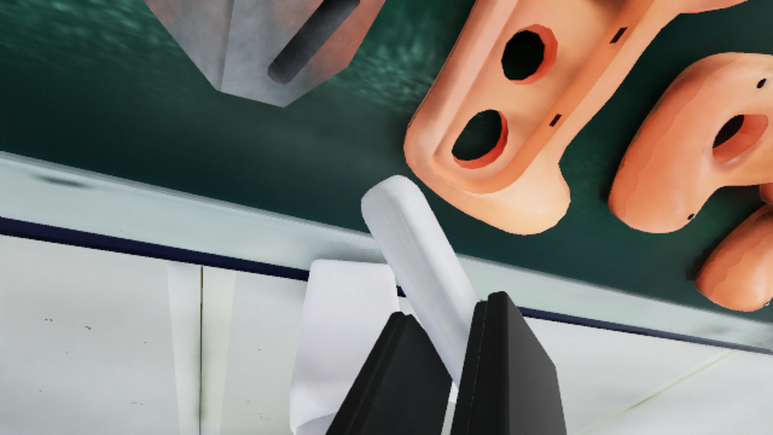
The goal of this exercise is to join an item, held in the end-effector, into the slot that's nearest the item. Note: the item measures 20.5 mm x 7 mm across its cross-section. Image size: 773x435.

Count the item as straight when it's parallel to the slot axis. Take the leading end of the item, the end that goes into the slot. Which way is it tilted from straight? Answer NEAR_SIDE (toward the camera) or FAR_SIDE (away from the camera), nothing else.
FAR_SIDE
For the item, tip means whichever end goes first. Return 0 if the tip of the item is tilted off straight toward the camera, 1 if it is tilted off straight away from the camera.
1
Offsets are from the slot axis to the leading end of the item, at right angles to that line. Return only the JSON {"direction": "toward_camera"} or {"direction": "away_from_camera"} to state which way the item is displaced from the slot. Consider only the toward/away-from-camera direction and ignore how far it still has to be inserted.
{"direction": "away_from_camera"}
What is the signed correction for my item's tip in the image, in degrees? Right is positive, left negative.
-10°
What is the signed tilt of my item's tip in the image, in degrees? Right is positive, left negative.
10°
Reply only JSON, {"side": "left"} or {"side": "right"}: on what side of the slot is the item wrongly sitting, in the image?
{"side": "left"}
